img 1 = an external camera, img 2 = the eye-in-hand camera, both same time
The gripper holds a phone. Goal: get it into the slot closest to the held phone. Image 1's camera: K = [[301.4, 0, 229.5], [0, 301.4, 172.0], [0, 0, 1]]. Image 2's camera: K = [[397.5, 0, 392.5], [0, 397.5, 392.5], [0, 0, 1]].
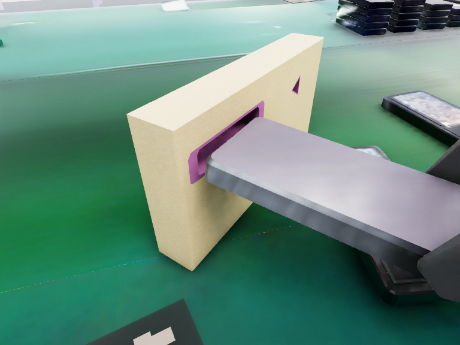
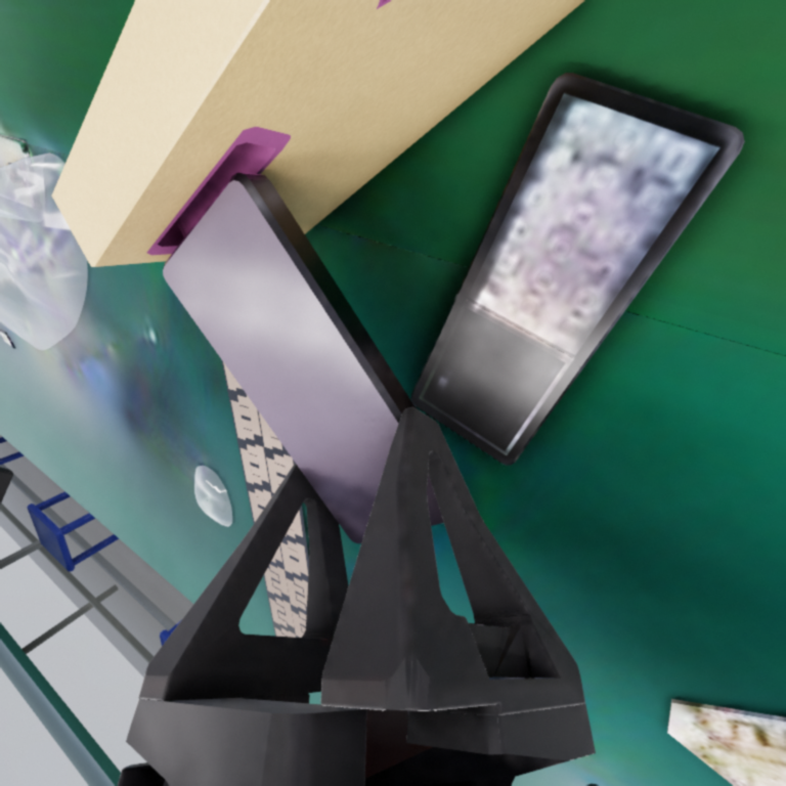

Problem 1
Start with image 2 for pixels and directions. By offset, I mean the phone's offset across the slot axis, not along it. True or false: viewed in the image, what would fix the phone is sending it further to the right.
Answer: True
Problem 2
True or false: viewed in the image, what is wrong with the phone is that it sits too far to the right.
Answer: False
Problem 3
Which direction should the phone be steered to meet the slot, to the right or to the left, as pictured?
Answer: It should be steered to the right.
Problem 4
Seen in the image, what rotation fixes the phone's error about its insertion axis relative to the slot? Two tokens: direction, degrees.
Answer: anticlockwise 4
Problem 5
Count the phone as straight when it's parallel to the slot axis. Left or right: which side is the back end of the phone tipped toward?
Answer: Right
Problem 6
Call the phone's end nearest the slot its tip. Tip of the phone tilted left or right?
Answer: Left
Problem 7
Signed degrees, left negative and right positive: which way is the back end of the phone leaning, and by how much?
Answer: +7°
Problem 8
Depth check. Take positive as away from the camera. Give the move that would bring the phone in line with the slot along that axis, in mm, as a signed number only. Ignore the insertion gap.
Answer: -4
